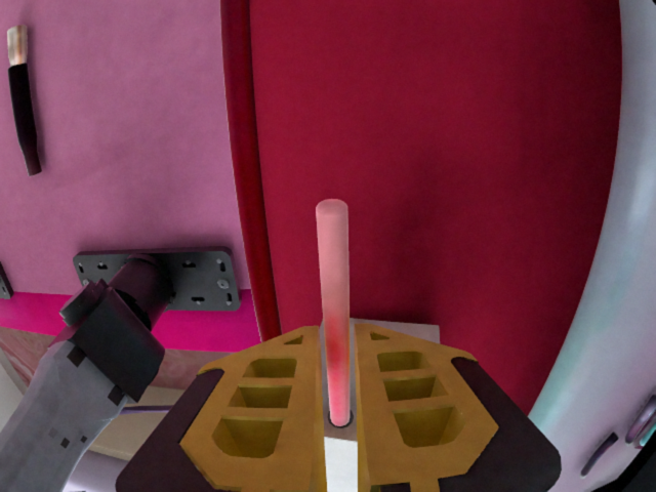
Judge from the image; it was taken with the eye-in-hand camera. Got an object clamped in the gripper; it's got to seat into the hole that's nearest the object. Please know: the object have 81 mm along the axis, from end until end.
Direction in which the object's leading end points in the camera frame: [0.05, 0.88, 0.47]
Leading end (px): [340, 418]
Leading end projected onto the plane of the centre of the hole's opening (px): [340, 421]
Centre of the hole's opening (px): [340, 416]
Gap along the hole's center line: 2.4 mm
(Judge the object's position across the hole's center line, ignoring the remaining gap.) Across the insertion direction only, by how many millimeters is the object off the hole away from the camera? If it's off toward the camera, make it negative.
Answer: -2.4 mm
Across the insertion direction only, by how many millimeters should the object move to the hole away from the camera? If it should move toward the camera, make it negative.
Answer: +2.4 mm
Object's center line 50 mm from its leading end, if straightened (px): [337, 313]
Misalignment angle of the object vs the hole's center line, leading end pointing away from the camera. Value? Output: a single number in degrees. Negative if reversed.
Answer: 1.3
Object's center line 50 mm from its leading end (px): [336, 315]
